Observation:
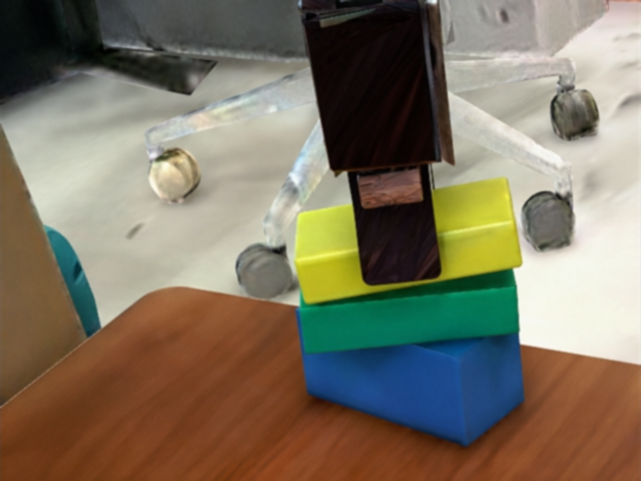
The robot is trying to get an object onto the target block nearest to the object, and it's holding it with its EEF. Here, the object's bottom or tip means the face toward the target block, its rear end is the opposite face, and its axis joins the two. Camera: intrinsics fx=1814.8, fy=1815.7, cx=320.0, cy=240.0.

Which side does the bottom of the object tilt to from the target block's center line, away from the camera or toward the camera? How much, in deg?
1° away
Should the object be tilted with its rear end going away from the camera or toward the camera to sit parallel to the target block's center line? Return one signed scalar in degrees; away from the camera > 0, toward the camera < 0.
+1
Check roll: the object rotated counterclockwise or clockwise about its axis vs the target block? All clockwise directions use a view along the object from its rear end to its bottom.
clockwise
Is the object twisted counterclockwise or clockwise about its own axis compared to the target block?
clockwise
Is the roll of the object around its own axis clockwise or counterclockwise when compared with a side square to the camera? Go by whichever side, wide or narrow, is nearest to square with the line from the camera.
clockwise
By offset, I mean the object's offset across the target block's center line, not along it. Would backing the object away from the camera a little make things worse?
No
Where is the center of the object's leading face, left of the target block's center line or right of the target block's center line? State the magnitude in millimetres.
2.2 mm right
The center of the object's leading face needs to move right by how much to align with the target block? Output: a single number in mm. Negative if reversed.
-2.2
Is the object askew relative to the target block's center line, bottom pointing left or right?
right
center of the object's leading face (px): (412, 263)
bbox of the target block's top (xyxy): [298, 241, 517, 309]
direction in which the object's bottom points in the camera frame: [0.21, 0.88, 0.43]
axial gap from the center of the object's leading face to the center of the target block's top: 5.6 mm
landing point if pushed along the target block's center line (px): (414, 281)
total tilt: 5°
